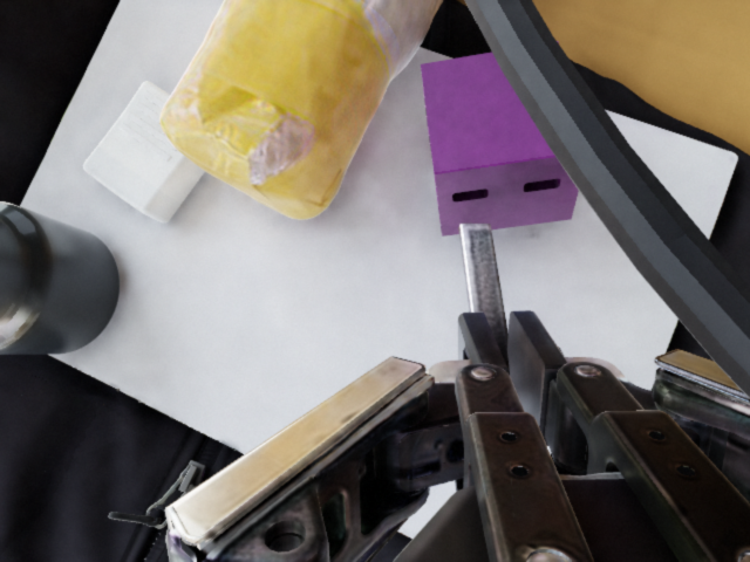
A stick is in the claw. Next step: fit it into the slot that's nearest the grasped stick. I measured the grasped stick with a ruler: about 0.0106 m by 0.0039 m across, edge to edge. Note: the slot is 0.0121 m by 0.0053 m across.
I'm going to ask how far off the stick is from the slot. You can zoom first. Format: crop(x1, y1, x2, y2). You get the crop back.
crop(370, 160, 570, 360)
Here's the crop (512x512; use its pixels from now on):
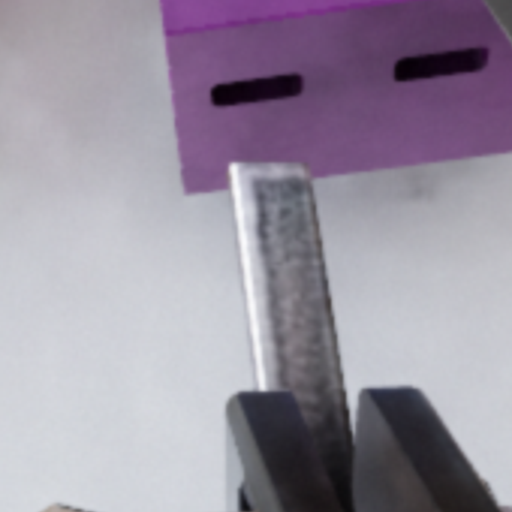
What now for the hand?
Roll the stick 13 degrees anticlockwise, as seen from its back end. Shift the stick 2 mm nearer to the camera. Then slide it straight in.
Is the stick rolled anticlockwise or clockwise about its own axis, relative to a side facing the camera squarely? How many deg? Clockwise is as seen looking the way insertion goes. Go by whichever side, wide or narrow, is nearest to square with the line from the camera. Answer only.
Clockwise, 16 degrees
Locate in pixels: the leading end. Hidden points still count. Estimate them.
(267, 166)
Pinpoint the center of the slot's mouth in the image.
(256, 90)
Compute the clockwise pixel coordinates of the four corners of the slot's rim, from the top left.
(210, 85), (302, 72), (302, 95), (212, 108)
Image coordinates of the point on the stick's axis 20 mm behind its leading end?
(286, 302)
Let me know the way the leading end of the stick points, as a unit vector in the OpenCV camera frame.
[-0.04, -0.89, 0.45]
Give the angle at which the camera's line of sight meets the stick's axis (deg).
58 degrees
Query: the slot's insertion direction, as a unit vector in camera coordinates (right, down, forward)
[-0.05, -0.89, 0.46]
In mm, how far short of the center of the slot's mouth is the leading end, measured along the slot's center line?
11 mm
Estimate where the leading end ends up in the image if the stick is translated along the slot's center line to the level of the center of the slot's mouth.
(256, 99)
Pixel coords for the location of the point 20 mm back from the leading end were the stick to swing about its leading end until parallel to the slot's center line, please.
(288, 302)
